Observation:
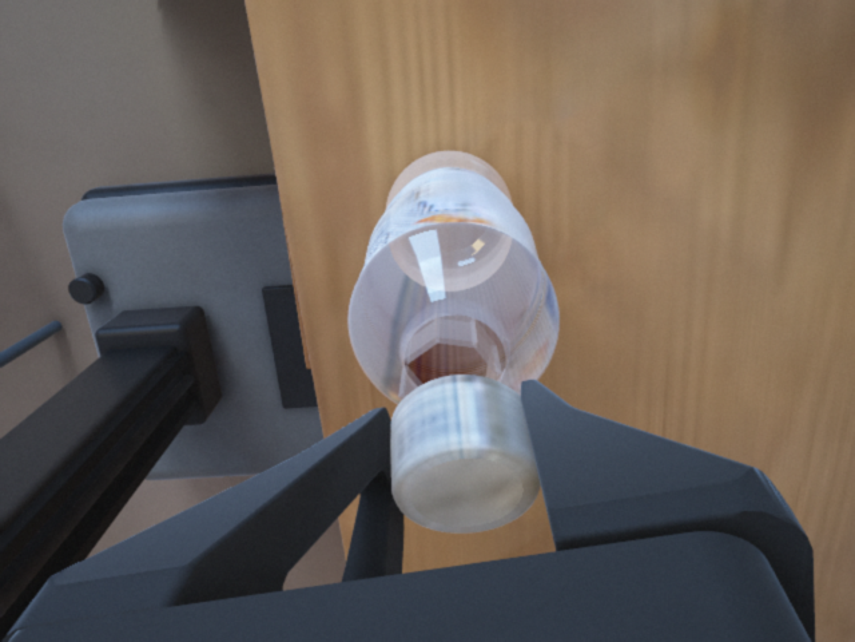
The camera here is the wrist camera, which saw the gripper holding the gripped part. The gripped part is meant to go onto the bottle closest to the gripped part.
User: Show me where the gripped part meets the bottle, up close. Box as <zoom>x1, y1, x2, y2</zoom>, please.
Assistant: <zoom>290, 270, 580, 560</zoom>
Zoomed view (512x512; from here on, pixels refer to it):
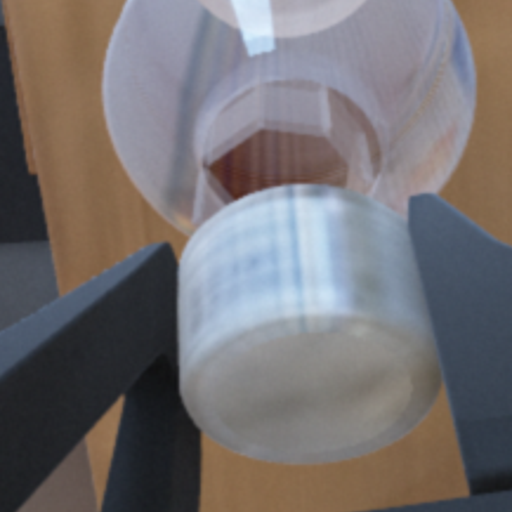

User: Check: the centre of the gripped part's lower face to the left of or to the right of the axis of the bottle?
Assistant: Right

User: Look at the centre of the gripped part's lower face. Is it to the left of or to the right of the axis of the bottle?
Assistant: Right

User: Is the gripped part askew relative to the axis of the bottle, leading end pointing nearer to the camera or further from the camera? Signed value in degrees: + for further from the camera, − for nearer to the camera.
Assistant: -18.3

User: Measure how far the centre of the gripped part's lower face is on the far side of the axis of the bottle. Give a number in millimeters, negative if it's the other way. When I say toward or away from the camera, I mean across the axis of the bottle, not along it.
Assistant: 2.7

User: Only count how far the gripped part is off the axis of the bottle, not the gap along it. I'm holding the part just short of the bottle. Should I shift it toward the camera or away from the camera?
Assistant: I should shift it toward the camera.

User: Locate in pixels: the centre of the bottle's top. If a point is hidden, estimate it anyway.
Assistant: (282,202)

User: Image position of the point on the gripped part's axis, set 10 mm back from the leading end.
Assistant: (306,327)

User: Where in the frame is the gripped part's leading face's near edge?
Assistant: (299,180)

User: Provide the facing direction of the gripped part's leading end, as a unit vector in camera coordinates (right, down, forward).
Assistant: [-0.03, -0.63, 0.77]

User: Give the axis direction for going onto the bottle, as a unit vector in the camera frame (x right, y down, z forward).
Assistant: [0.02, -0.36, 0.93]

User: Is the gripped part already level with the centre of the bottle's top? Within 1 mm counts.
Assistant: No

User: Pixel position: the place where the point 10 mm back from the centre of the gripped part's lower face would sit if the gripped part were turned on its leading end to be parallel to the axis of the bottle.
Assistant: (302,306)

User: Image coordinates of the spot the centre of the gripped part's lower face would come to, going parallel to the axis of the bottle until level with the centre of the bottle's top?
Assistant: (298,220)
